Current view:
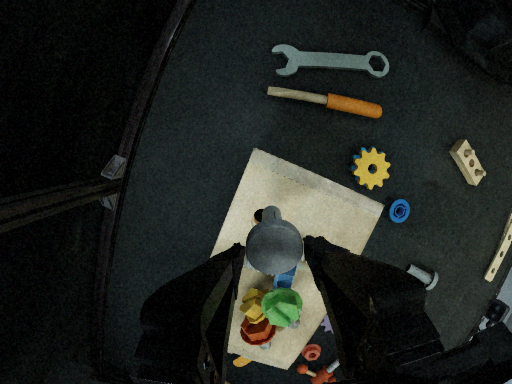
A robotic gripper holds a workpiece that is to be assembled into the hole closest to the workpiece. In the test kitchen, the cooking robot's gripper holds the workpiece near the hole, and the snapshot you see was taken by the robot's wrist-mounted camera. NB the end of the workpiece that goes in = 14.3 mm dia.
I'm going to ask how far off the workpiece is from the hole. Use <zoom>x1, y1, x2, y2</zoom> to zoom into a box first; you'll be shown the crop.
<zoom>220, 160, 320, 260</zoom>
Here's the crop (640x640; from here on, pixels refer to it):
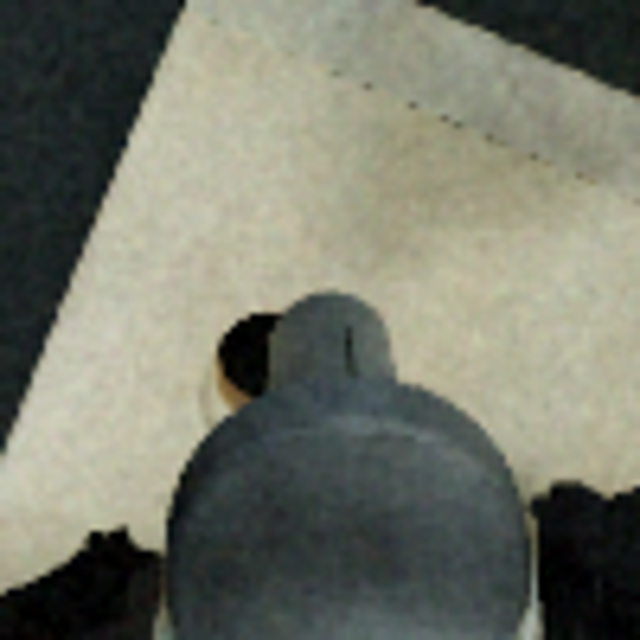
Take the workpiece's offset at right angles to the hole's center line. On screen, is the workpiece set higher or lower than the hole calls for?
higher
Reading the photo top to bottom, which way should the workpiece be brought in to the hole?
Toward the bottom
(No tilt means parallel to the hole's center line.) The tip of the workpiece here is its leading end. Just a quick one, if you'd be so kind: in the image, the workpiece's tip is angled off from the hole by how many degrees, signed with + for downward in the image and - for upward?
-9°
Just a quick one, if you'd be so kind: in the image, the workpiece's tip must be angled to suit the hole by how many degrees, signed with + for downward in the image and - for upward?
+9°
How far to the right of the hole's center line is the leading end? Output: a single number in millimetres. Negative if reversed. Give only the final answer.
6.9
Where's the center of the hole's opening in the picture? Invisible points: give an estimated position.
(271, 368)
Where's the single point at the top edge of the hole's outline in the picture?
(272, 311)
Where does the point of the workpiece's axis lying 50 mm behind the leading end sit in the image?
(347, 562)
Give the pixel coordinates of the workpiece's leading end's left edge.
(269, 345)
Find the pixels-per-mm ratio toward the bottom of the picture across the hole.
7.4
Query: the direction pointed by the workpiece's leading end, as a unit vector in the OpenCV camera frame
[0.02, -0.31, 0.95]
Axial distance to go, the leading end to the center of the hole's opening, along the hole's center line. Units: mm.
Can't tell exactly when looking along the axis: probably 3 to 26 mm. A side view would settle it.
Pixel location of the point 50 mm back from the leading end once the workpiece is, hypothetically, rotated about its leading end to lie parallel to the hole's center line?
(342, 479)
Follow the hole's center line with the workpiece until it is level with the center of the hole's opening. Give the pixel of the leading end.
(325, 304)
